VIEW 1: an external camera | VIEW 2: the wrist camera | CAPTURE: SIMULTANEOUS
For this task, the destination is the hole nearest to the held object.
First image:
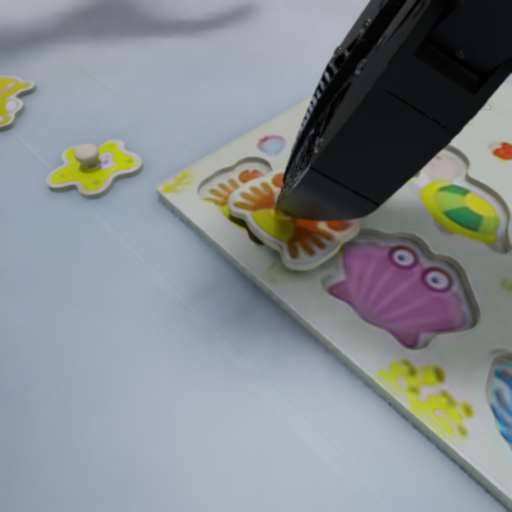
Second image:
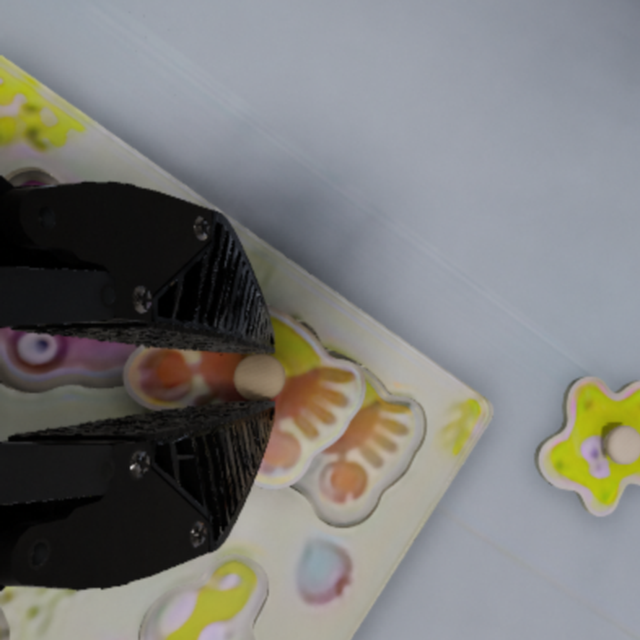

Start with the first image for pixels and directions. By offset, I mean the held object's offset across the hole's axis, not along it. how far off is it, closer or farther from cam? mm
closer, 16.7 mm

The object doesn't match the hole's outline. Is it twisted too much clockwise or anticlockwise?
clockwise

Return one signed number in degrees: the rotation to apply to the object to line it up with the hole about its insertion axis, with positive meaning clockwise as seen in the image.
-2

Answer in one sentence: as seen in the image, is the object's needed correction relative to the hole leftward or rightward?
Its needed correction is leftward.

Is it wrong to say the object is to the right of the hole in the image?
No

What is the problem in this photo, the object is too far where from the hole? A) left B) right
B
